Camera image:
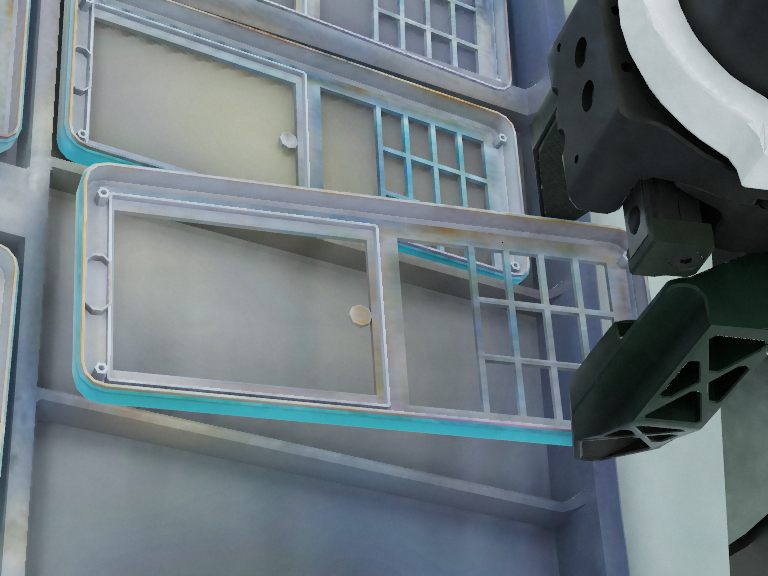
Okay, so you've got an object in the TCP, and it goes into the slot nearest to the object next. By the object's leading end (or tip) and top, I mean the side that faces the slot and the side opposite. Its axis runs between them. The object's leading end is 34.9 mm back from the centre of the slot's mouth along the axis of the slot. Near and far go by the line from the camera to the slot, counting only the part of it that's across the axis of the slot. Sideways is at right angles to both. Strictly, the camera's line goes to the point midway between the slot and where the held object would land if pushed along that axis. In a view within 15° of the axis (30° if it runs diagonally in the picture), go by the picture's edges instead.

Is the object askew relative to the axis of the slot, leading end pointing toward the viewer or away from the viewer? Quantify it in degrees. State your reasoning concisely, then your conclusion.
If it were straight, the object would be seen about 44° from end-on
It's seen about 35° from end-on
Its top leans 44 - 35 = 9° toward the viewer, so its leading end points away from the viewer
So: Away, 9°
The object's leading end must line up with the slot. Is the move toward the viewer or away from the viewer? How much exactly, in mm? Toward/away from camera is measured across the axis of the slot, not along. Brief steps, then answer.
Leading end at [369, 319], slot at [320, 339]
Gap along the axis ≈ 34.9 mm
Pushed straight in, it lands at [294, 394]
Its miss has a component of 57.5 px toward the viewer
Scale that way ≈ 3.18 px/mm
Offset = 57.5 / 3.18 = 18.1 mm
So: Away, 18.1 mm
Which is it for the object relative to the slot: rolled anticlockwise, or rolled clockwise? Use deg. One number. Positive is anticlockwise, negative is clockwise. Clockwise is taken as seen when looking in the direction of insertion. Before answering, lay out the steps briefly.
Across its leading end, its midline runs from [73, 287] to [642, 348]
Matched to the slot, that would run from [73, 284] to [642, 351]
So it's rolled about 1° anticlockwise
So: +1
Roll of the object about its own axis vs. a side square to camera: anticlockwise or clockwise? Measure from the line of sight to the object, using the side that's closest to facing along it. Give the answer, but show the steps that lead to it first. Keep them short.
Across its leading end, its midline runs from [73, 287] to [642, 348]
Square to the camera, that would run from [115, 165] to [624, 472]
So it's rolled about 30° anticlockwise
So: Anticlockwise
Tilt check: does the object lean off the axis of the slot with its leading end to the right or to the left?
Right
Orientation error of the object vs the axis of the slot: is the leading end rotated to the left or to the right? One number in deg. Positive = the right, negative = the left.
+8
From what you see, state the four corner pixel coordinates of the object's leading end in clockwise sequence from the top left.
[76, 178], [627, 246], [657, 456], [71, 403]
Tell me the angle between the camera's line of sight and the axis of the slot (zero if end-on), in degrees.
43°
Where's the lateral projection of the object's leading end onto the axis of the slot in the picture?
[395, 263]
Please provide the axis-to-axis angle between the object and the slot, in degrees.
13°
